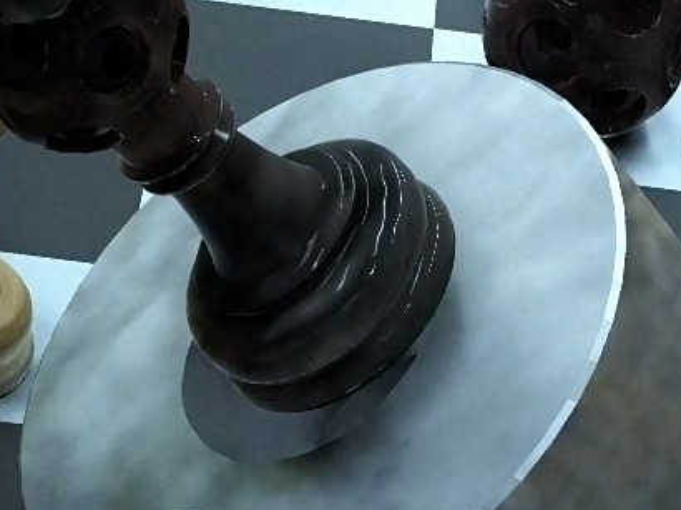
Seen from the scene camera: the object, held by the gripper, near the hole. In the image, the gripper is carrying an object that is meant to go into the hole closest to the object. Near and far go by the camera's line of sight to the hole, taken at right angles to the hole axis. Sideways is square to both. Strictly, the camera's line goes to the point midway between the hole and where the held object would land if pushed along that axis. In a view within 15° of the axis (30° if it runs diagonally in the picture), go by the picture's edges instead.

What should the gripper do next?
Swing the object's tail end 3° right and 5° to the near side, pivoting on its leading end. Move the object 0.54 cm left and 0.57 cm to the far side. Then slide it straight in.
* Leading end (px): (345, 300)
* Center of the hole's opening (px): (308, 336)
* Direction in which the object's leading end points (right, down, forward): [0.59, 0.61, 0.54]
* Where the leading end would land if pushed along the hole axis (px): (370, 329)
